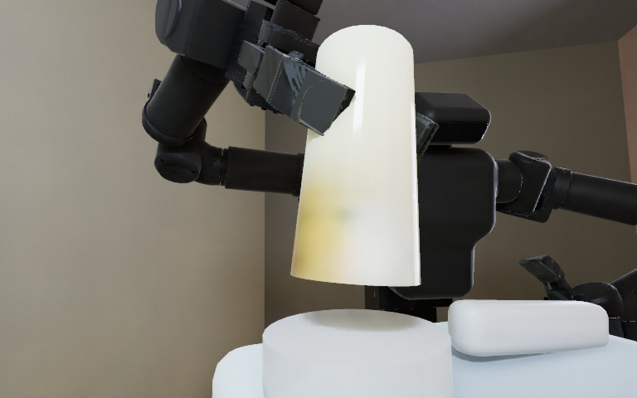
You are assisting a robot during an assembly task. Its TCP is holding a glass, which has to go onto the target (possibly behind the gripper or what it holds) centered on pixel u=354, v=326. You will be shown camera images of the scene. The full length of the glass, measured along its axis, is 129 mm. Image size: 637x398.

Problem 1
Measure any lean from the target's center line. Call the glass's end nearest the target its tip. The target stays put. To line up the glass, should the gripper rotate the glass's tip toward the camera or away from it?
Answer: Rotate the tip 3.7° away from the camera.

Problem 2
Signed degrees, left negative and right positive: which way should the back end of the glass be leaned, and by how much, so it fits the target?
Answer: -3.8°
